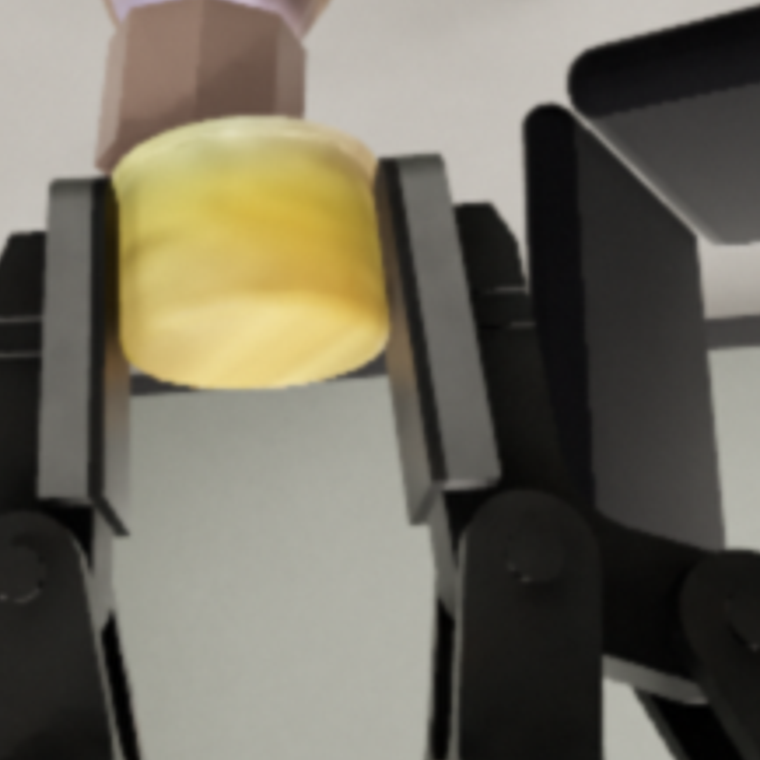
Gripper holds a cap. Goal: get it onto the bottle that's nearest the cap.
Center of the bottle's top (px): (196, 171)
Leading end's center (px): (243, 180)
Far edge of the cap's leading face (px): (238, 234)
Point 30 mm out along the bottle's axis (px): (177, 402)
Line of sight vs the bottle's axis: 67 deg
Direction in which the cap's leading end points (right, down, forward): [-0.03, -0.89, 0.45]
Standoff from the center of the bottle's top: 4 mm
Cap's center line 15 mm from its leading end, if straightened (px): (236, 298)
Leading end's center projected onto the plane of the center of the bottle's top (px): (245, 154)
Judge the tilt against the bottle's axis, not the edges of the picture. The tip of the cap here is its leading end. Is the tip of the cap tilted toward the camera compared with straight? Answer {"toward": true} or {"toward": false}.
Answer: {"toward": false}
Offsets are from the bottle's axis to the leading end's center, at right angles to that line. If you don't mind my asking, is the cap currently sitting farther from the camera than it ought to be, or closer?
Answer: closer
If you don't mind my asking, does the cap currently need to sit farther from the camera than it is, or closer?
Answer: farther
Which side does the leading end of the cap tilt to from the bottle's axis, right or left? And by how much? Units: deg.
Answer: 7 deg left
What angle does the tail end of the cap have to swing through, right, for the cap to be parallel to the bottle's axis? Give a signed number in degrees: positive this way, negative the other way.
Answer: -7
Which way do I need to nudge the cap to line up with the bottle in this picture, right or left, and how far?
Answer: Left, 6 mm
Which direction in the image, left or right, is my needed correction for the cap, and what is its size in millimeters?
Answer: Left, 6 mm
